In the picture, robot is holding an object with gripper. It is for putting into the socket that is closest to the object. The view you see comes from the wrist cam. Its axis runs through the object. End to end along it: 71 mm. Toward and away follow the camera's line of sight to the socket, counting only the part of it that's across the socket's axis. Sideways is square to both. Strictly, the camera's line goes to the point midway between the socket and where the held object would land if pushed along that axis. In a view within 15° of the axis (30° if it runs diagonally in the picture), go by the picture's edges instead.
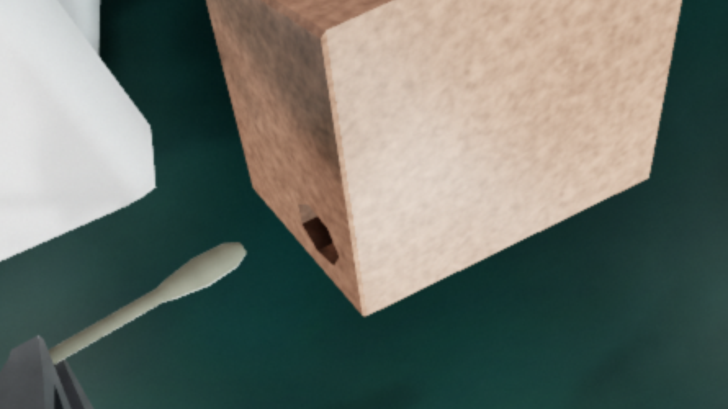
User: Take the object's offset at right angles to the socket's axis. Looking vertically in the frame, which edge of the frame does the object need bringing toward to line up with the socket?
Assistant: The bottom edge
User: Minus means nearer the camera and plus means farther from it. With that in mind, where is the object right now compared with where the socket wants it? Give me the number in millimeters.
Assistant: -3 mm
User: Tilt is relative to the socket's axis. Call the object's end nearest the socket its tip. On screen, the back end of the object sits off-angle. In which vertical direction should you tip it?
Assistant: Up
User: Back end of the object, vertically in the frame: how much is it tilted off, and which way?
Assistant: 4.1°, down
